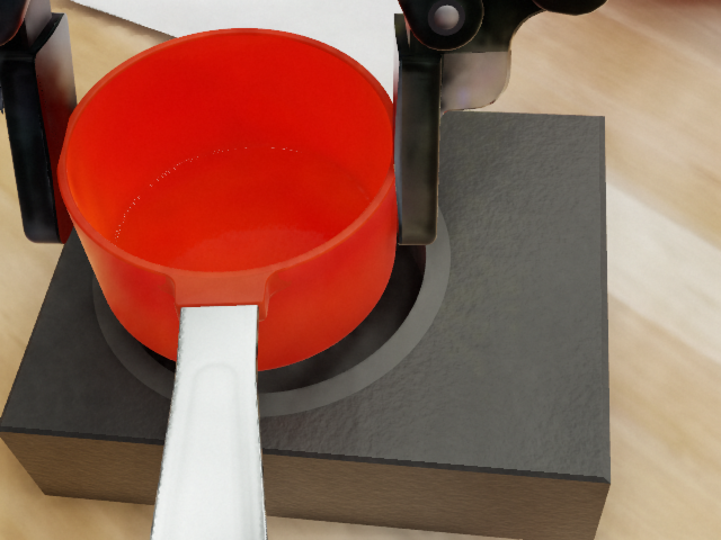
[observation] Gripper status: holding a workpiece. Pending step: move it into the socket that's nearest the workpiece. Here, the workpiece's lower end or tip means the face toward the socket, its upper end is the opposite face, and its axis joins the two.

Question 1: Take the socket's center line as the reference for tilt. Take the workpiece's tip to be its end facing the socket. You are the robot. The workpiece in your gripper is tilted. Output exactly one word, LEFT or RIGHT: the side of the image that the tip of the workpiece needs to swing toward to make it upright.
RIGHT
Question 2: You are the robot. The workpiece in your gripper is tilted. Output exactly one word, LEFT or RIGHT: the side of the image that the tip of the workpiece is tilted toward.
LEFT
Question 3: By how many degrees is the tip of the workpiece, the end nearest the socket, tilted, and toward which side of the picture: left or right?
3.0° to the left
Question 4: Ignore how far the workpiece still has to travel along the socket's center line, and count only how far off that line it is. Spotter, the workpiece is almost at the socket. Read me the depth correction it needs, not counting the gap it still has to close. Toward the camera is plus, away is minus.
-1.3 mm
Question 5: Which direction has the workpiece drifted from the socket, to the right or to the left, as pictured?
It has drifted to the left.
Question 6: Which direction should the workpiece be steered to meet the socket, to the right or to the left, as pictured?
It should be steered to the right.
